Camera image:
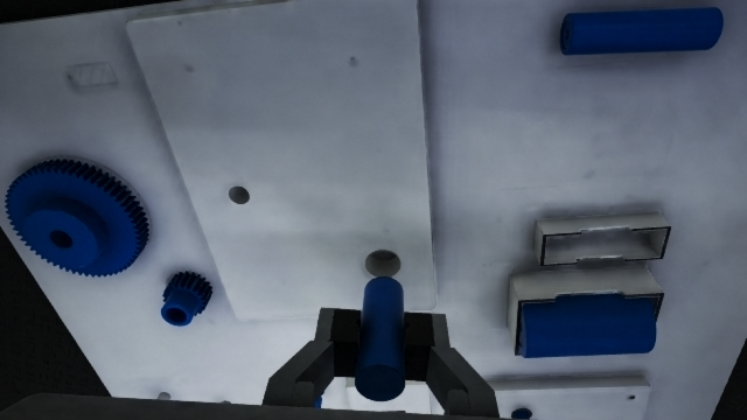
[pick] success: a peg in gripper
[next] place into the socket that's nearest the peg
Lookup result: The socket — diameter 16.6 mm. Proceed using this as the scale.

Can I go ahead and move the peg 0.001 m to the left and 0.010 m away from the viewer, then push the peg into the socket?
No. Swing the peg's rear end 6.2 degrees away from the viewer, pivoting on its leading end. Then make that move, and push it straight in.

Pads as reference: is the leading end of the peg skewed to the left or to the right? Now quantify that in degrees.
Right, 0.7 degrees

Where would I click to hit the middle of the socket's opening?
[382, 264]

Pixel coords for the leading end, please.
[383, 292]

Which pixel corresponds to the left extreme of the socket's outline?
[365, 263]

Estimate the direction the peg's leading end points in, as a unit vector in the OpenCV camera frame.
[0.05, -0.44, 0.90]

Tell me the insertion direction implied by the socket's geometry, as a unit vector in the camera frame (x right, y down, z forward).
[0.05, -0.54, 0.84]

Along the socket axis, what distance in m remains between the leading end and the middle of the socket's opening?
0.030 m

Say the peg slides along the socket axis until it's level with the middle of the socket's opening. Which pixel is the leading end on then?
[385, 247]

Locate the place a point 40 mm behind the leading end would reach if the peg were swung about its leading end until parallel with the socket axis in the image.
[380, 373]
